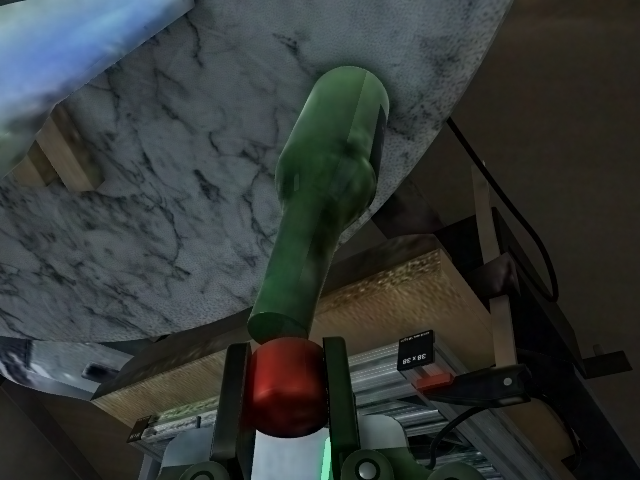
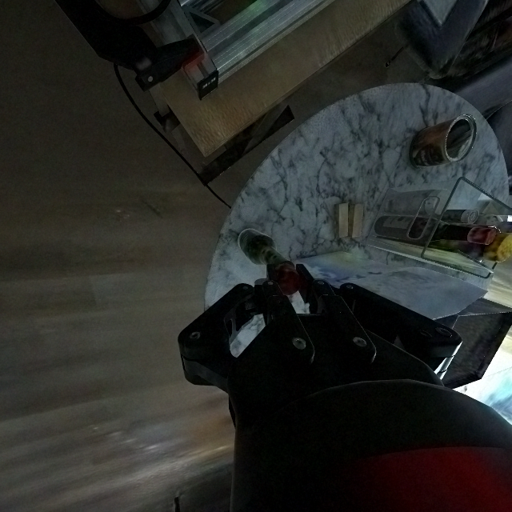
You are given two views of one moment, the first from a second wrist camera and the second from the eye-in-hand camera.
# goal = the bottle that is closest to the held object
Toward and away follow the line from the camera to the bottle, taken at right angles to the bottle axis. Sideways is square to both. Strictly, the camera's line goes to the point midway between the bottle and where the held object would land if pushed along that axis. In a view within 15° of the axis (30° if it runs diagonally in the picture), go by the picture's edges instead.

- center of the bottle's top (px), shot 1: [277, 333]
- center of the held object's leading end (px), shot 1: [290, 363]
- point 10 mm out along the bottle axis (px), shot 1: [269, 358]
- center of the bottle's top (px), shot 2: [286, 270]
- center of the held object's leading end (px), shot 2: [284, 274]
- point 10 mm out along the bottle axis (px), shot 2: [290, 273]
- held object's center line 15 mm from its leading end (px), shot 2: [287, 282]
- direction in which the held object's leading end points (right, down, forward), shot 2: [-0.02, -0.34, 0.94]
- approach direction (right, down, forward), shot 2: [-0.26, -0.27, 0.93]
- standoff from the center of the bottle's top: 11 mm
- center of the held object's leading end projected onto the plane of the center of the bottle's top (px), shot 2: [279, 271]
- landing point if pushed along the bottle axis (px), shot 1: [297, 335]
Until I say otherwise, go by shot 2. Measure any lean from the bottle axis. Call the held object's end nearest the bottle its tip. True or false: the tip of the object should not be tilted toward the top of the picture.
True
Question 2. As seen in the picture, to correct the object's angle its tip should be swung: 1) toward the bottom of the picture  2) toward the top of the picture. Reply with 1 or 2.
1
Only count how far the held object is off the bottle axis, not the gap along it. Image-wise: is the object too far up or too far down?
Too far down
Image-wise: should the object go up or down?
Up
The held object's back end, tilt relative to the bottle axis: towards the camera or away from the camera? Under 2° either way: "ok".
towards
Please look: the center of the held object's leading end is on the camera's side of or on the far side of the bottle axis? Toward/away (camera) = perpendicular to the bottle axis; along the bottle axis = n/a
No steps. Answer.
camera's side
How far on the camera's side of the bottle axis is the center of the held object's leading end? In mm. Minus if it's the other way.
5
